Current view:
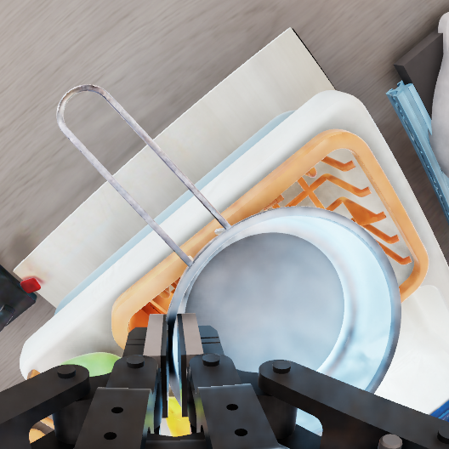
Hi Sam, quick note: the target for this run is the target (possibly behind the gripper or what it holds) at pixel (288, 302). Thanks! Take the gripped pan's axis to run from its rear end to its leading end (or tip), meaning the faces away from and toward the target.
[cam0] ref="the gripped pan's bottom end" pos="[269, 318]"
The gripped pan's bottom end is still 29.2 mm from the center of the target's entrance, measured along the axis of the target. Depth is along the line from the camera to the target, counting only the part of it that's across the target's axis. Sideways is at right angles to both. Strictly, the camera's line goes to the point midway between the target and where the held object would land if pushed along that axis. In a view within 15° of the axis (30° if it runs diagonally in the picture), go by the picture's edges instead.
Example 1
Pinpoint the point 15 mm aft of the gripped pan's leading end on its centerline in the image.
[281, 328]
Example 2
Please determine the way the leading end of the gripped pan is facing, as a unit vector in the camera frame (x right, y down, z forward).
[-0.16, -0.10, 0.98]
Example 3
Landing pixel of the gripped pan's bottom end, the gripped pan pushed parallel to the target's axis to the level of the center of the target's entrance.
[252, 284]
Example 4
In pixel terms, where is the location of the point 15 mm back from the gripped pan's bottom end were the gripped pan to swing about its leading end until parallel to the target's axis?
[279, 338]
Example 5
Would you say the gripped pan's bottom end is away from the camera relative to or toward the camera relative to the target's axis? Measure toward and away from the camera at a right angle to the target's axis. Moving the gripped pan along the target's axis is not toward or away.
Toward
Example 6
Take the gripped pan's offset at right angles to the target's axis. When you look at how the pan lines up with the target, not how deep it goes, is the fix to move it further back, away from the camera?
Yes
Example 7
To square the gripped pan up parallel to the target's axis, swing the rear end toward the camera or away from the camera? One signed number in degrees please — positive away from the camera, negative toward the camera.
15
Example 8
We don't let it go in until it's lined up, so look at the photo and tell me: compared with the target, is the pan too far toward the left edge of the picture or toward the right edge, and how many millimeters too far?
Toward the left edge, 11.7 mm
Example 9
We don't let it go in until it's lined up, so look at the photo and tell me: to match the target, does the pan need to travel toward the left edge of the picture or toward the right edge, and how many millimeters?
Toward the right edge, 11.7 mm
